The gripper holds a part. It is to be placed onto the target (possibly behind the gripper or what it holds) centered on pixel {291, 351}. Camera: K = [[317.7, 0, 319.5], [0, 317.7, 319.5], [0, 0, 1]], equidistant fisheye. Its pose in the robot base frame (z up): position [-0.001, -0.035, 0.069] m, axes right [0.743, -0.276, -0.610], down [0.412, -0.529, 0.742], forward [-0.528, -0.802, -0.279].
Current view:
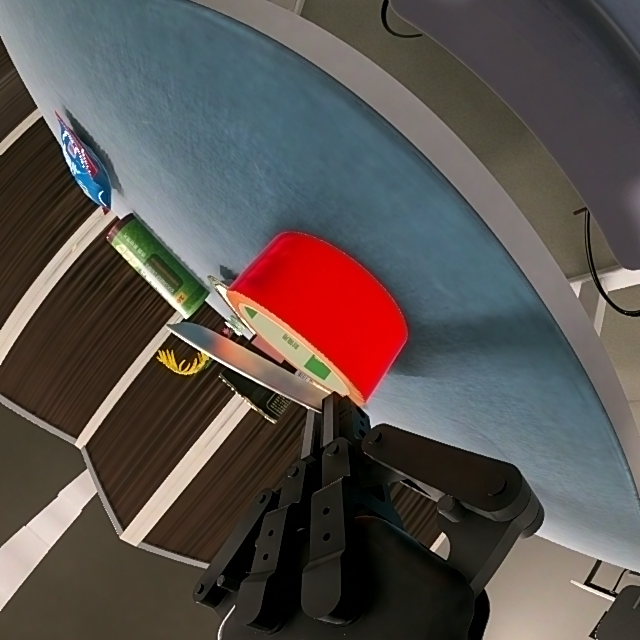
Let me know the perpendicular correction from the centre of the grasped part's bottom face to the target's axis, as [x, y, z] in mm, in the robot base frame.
[19.6, 20.6, 0.0]

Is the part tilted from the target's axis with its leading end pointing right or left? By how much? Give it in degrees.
Left, 12°

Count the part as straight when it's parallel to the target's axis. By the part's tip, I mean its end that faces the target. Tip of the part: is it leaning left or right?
Left.

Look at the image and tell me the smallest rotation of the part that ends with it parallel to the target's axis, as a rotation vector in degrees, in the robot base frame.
[-9, -8, 0]

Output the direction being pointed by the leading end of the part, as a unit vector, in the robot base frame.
[-0.14, 0.16, -0.98]

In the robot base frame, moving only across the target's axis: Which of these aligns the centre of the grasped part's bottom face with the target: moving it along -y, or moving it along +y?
+y

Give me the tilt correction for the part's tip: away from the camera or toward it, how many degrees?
Away from the camera, 3°

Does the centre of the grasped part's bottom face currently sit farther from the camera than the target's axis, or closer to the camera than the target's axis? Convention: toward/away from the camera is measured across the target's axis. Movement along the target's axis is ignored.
Farther

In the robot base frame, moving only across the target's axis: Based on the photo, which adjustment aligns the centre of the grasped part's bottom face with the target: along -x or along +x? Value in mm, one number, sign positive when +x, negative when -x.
20

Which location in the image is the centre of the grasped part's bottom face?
(271, 364)

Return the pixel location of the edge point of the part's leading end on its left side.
(198, 323)

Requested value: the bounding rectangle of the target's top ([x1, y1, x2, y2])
[225, 290, 364, 405]

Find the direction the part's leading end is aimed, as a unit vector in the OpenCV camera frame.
[0.45, -0.86, 0.22]

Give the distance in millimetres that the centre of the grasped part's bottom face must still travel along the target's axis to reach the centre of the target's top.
11 mm

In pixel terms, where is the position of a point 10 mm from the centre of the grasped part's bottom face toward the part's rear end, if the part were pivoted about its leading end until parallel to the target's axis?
(261, 376)

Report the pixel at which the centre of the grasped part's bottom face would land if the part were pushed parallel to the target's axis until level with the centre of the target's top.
(281, 351)

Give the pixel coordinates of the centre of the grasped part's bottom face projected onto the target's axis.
(279, 366)
